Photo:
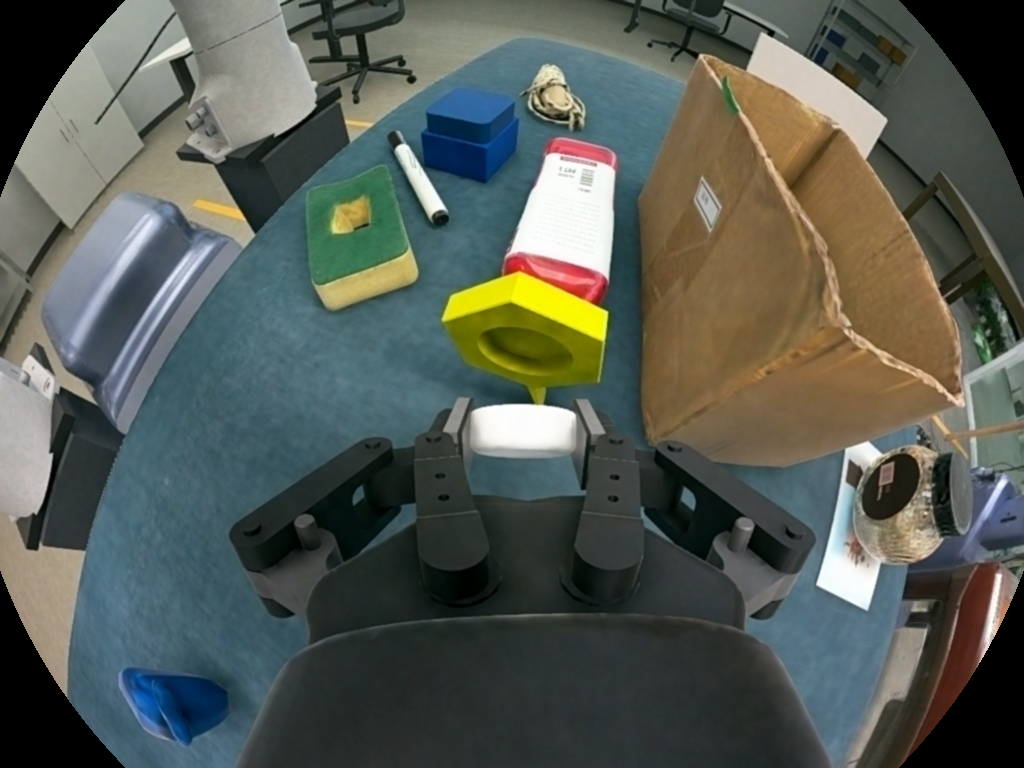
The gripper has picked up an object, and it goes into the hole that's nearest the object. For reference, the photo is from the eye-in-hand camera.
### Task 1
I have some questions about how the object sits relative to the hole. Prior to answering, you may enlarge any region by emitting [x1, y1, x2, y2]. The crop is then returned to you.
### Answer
[400, 250, 600, 450]
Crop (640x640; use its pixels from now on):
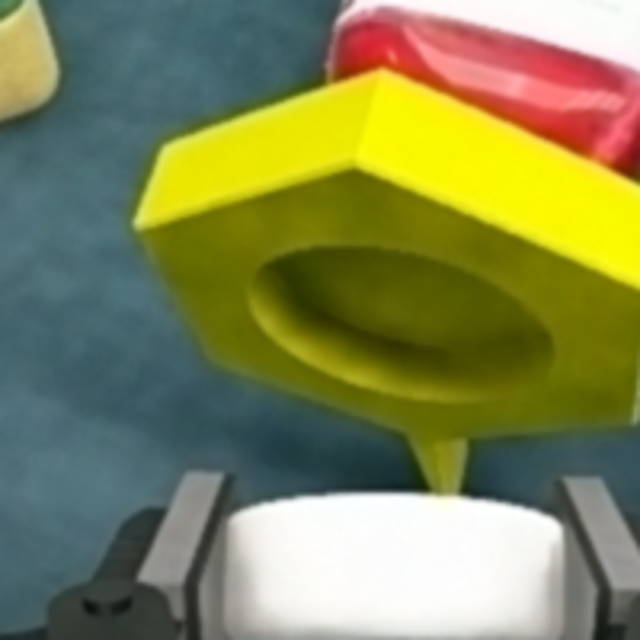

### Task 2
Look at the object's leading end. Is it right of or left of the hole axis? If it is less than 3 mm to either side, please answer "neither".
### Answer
right

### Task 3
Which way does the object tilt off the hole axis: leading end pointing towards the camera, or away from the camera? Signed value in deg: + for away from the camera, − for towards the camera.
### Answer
-5

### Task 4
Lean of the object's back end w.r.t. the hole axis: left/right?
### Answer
right

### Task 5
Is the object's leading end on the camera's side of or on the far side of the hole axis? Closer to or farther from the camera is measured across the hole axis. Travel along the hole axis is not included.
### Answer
camera's side

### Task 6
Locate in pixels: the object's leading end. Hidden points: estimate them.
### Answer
[395, 531]

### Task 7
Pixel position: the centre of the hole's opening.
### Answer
[399, 331]

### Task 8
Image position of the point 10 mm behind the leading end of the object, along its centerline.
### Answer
[393, 612]

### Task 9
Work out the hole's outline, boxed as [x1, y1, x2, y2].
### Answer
[247, 245, 555, 402]

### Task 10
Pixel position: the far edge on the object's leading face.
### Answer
[382, 560]

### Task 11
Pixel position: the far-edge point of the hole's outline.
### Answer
[387, 393]

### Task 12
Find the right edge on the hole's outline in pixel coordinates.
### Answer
[551, 368]

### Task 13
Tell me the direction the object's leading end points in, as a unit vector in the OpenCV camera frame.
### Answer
[0.03, -0.96, 0.28]

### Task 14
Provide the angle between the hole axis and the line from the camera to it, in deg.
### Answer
64°

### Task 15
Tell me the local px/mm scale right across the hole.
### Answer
7.5

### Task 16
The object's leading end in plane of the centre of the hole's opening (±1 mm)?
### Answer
no

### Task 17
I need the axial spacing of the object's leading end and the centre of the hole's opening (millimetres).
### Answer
28.1 mm

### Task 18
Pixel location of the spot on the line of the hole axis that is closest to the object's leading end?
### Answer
[350, 528]

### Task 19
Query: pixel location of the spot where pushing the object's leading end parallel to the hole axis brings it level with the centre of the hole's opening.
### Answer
[442, 331]

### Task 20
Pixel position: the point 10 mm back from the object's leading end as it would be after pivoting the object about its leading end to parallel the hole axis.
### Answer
[377, 609]
